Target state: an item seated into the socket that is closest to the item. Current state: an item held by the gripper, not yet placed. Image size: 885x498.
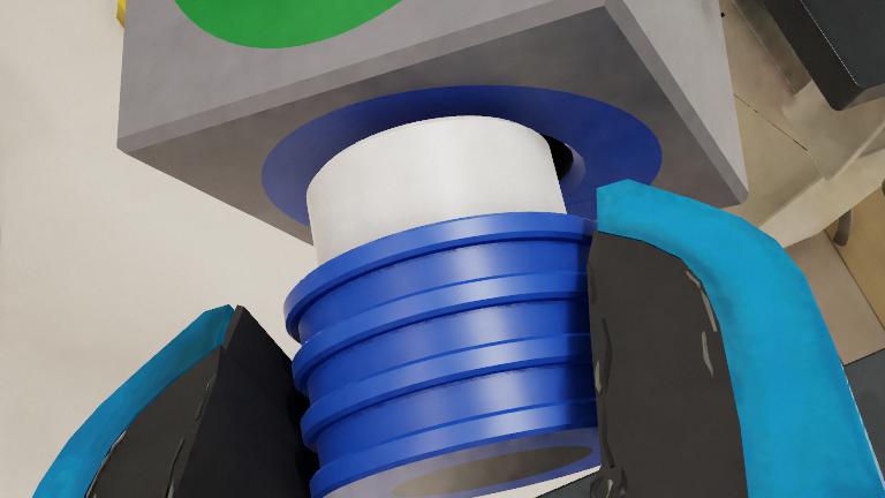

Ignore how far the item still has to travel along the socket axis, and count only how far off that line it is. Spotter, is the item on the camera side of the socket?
Yes
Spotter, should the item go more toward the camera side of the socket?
No
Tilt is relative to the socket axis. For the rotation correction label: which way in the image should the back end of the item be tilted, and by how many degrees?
Left, 8°
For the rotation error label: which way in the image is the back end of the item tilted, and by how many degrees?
Right, 8°
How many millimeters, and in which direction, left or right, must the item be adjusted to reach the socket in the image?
4.5 mm, right
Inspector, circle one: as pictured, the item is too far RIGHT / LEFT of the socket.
Left
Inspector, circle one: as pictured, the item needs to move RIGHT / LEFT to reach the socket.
Right
